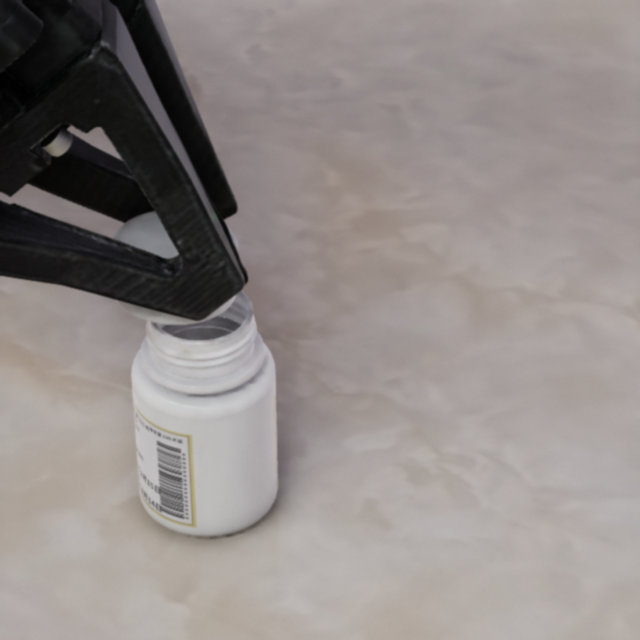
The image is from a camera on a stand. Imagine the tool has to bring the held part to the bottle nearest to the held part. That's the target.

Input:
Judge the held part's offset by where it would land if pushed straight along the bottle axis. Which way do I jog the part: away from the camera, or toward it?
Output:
away

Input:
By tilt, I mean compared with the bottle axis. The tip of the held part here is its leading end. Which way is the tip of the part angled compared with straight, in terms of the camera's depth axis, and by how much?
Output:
Toward the camera, 2°

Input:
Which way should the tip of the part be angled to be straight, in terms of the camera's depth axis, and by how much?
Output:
Away from the camera, 2°

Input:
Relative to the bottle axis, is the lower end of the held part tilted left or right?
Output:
Left

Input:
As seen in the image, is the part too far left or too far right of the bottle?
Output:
Too far left
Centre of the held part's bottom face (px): [174, 288]
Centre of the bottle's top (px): [200, 310]
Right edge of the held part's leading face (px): [236, 289]
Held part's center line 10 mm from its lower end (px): [175, 252]
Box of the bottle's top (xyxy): [148, 278, 252, 342]
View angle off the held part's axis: 55 deg
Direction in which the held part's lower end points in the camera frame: [-0.07, 0.81, 0.58]
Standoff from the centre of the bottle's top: 7.6 mm
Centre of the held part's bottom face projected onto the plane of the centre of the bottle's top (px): [175, 314]
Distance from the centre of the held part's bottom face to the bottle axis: 6.0 mm
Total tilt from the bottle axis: 5 deg
